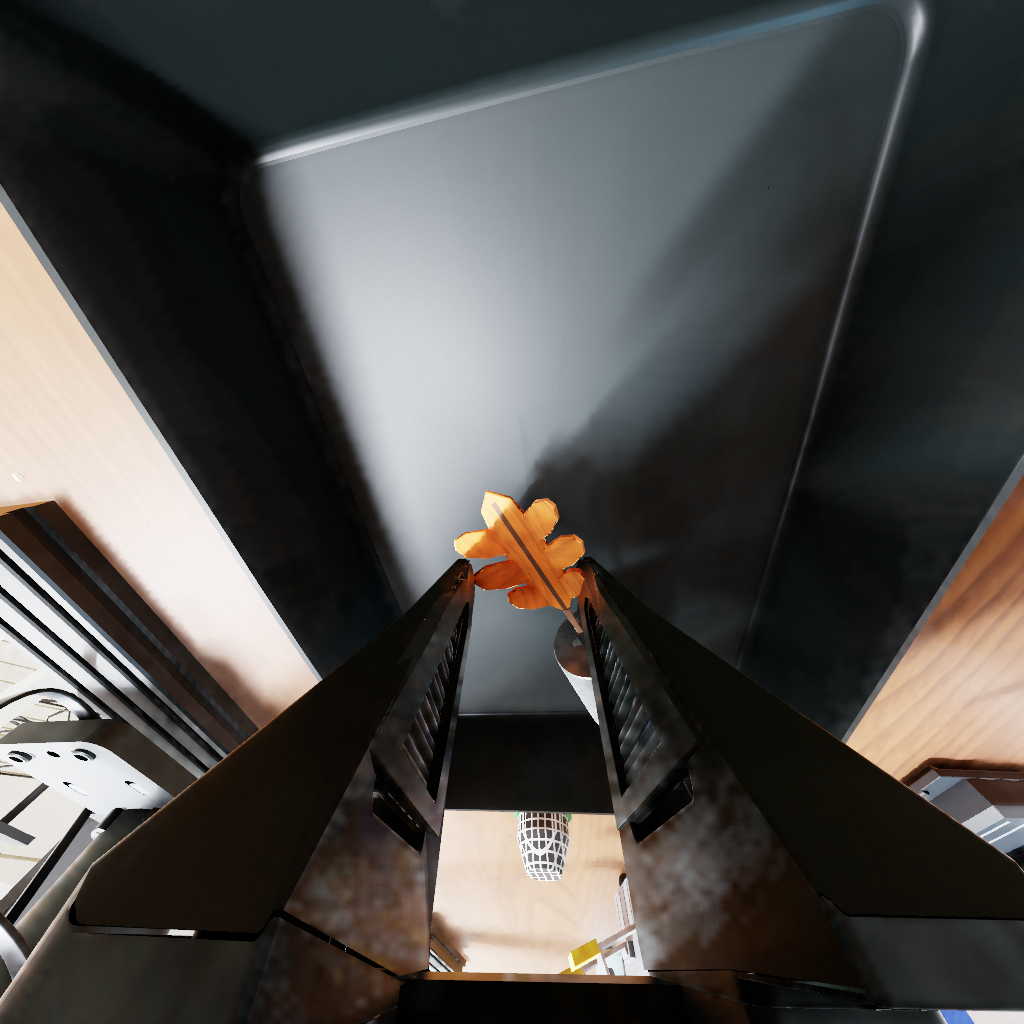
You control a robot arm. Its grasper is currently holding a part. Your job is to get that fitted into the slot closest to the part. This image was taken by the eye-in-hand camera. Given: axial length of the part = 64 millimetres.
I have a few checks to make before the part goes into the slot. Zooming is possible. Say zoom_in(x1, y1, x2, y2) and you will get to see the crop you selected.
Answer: zoom_in(500, 470, 680, 650)
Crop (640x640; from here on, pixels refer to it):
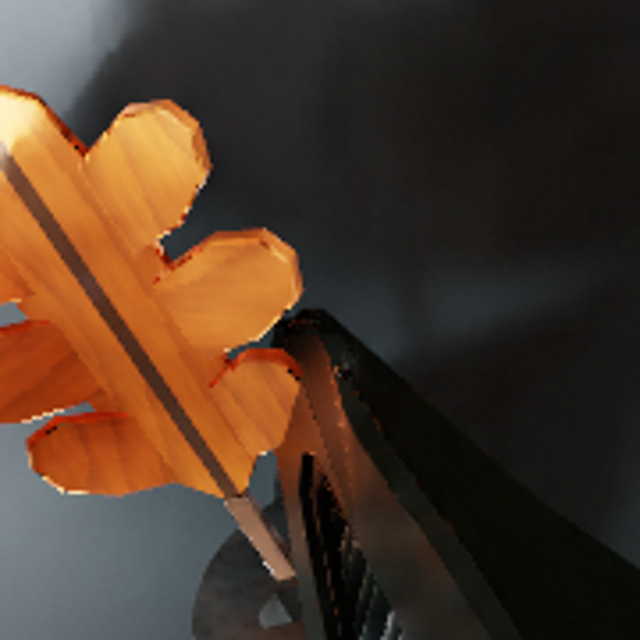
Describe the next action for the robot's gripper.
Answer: Tilt the part's tail end 4° right, pivoting on its leading end. Move the part 2.4 mm right and 4.3 mm toward the camera. Then push it straight in.
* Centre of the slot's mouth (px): (327, 596)
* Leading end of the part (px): (287, 571)
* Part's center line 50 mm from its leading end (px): (43, 211)
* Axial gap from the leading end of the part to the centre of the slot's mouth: 0.8 mm
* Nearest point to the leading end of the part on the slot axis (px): (324, 591)
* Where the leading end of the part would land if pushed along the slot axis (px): (290, 576)
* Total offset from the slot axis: 4.9 mm
